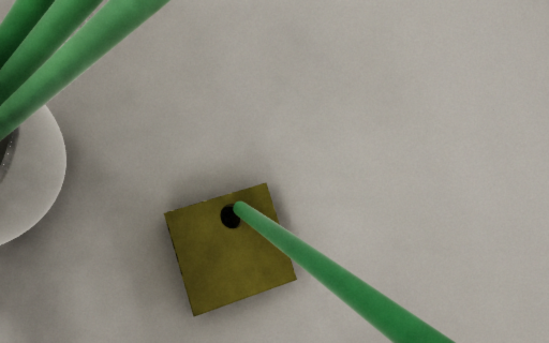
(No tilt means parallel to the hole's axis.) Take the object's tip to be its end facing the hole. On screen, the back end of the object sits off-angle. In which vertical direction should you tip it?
Up

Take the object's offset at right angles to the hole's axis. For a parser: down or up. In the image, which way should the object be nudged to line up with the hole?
down

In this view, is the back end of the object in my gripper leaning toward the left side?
No

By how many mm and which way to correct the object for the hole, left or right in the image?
3.7 mm left

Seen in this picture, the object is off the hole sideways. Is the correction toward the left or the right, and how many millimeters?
Toward the left, 3.7 mm

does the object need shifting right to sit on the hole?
no
